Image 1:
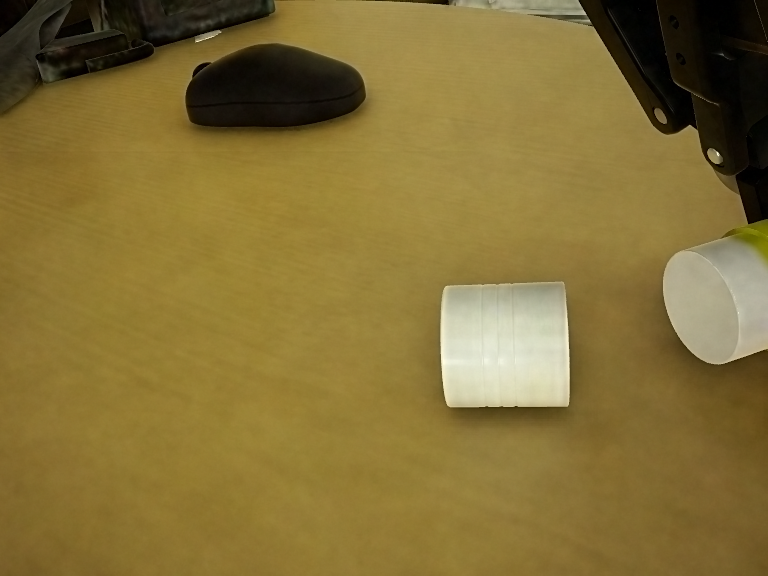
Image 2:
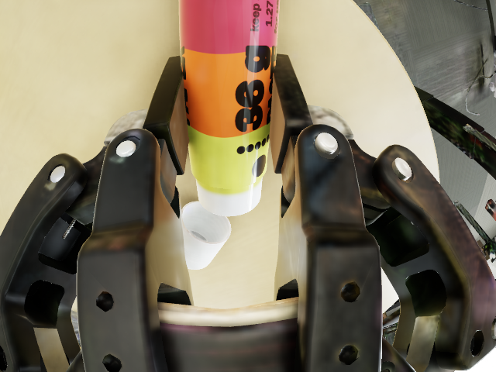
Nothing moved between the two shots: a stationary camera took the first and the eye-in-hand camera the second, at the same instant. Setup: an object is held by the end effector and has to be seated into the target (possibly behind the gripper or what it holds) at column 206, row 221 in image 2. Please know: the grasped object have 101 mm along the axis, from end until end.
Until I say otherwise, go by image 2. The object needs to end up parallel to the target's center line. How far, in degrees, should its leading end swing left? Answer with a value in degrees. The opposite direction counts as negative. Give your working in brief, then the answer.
Leading end at [229, 194]
50 mm back along its center line: [228, 73]
If it were straight, that would be at [294, 90]
The difference has a component of 63.2 px left
At about 3.05 px/mm, that's 63.2 / 3.05 = 20.7 mm
Its rear end leans asin(20.7 / 50) = 24° that way, so its leading end points right
So: 24
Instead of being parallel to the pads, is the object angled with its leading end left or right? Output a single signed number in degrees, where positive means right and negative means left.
-1
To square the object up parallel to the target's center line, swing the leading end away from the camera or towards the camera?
towards
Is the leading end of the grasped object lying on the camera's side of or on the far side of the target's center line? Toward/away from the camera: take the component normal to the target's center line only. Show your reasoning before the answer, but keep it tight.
Image 2: leading end at [229, 194], target at [206, 221]
Image 1: leading end at [698, 307], target at [565, 343]
Let g be the gap along the axis, d the offset away from image 2's camera, and s the offset to the right in image 2
s ≈ 2.8 mm
In image 2 it looks 14.9 mm out along the axis: 0.72 g + 0.7 d - 0.01 s = 14.9
In image 1 it looks 29.3 mm out along the axis: 1.0 g - 0.01 d + 0.04 s = 29.3
Solving: g = 29.1 mm, d = -8.6 mm
So: camera's side
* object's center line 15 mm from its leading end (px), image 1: [754, 289]
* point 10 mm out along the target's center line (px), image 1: [609, 342]
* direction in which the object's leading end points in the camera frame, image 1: [-0.94, 0.27, -0.21]
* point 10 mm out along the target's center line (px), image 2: [213, 208]
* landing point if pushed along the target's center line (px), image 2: [205, 233]
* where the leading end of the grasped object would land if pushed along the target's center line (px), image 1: [565, 311]
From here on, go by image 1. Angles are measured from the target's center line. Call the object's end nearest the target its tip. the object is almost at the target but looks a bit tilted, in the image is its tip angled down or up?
its tip is angled down.
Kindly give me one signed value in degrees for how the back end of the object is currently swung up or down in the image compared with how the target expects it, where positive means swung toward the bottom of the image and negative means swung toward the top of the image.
-15°
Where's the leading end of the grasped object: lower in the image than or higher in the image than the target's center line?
higher
